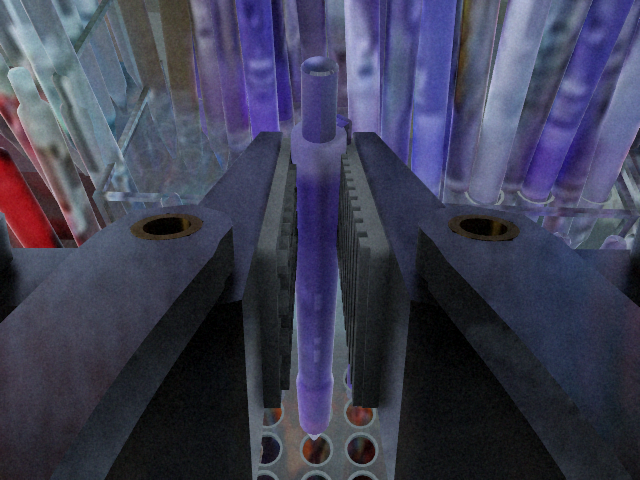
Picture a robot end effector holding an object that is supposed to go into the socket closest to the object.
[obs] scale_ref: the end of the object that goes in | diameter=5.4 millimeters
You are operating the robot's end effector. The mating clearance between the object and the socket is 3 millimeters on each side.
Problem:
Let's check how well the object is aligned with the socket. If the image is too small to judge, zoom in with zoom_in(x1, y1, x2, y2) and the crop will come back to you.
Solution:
zoom_in(240, 370, 350, 480)
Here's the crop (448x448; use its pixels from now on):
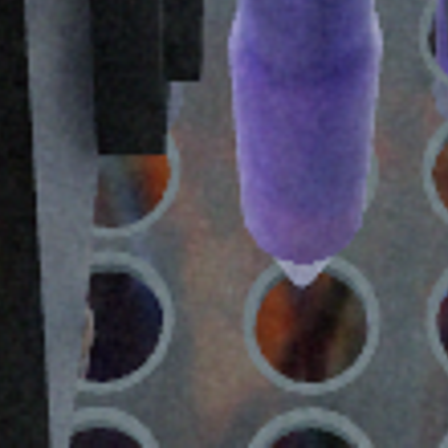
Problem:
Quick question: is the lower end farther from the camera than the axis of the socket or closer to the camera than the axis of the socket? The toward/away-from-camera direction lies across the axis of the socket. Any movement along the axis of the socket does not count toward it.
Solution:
closer
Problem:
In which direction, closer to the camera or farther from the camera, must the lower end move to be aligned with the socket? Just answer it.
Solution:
farther
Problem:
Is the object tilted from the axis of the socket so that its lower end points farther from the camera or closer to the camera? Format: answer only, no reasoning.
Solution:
closer
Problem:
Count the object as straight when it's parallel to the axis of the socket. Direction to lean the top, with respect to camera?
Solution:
Toward the camera.
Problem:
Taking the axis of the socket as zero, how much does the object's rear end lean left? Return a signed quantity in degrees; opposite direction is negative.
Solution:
-1
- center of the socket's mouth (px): (311, 321)
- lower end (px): (302, 280)
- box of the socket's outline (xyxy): [253, 262, 369, 381]
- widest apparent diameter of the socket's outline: 120 px
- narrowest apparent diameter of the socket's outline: 115 px
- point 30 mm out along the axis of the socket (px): (309, 216)
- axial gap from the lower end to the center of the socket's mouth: 24.0 mm
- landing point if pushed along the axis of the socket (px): (304, 359)
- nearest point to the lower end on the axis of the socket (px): (309, 239)
